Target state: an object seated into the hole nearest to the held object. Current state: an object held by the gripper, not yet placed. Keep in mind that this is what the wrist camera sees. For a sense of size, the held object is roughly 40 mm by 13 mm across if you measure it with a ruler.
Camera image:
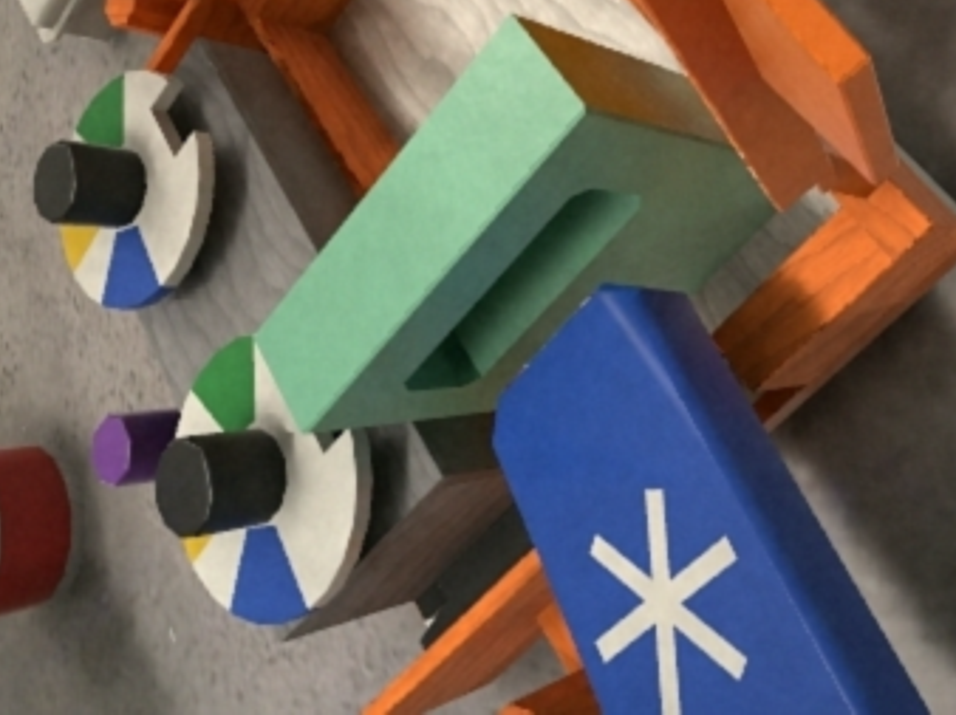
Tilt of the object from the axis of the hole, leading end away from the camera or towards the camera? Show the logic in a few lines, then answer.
If it were straight, the object would be seen about 69° from end-on
It's seen about 64° from end-on
Its tail end leans 69 - 64 = 5° towards the camera, so its leading end points away from the camera
Final answer: away

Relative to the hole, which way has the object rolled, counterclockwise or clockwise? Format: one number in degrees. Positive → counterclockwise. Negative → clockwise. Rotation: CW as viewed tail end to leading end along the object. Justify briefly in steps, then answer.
Across its leading end, its midline runs from (516, 398) to (628, 278)
Matched to the hole, that would run from (508, 397) to (636, 279)
So it's rolled about 7° counterclockwise
Final answer: 7

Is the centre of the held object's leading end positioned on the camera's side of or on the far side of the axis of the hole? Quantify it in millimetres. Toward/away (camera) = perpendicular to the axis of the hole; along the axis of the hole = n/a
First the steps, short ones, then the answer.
Leading end at (570, 340), hole at (522, 295)
Gap along the axis ≈ 7.5 mm
Pushed straight in, it lands at (545, 304)
Its miss has a component of 20.0 px away from the camera
Scale that way ≈ 2.56 px/mm
Offset = 20.0 / 2.56 = 7.8 mm
Final answer: 7.8 mm to the far side

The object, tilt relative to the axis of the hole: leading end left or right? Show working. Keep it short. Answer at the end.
Leading end at (570, 340)
50 mm back along its center line: (723, 653)
If it were straight, that would be at (768, 631)
The difference has a component of 49.2 px left
At about 7.63 px/mm, that's 49.2 / 7.63 = 6.4 mm
Its tail end leans asin(6.4 / 50) = 7° that way, so its leading end points right
Final answer: right

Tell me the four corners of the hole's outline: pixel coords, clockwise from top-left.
(580, 186), (649, 197), (474, 385), (395, 392)

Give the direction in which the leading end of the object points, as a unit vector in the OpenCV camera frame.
[-0.39, -0.72, 0.57]

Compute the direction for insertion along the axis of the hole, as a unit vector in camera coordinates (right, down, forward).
[-0.53, -0.71, 0.47]

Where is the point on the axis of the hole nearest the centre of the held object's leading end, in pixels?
(547, 333)
